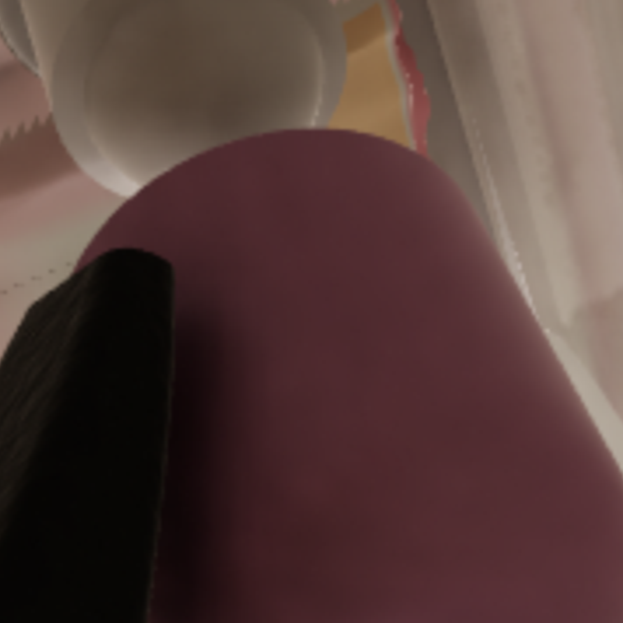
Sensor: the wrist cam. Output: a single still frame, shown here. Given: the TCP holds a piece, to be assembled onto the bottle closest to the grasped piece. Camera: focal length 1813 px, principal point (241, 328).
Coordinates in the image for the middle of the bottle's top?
(227, 144)
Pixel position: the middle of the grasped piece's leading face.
(276, 314)
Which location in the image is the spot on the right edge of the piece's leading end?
(483, 230)
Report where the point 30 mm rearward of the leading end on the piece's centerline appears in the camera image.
(383, 577)
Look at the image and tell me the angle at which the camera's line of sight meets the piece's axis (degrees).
42 deg
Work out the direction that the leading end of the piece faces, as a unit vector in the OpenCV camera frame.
[-0.24, -0.62, 0.75]
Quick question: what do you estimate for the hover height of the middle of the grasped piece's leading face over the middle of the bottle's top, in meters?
0.0287 m
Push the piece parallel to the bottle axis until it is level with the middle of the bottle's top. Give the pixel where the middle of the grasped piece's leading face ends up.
(201, 125)
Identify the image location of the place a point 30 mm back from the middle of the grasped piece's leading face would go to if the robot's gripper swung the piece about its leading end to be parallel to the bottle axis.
(381, 580)
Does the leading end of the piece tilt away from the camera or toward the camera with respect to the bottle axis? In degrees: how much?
0 deg
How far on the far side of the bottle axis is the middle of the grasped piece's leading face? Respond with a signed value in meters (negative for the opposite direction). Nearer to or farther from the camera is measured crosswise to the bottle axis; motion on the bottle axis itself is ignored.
-0.0032
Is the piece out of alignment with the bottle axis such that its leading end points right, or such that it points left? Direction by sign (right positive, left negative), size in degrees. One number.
0
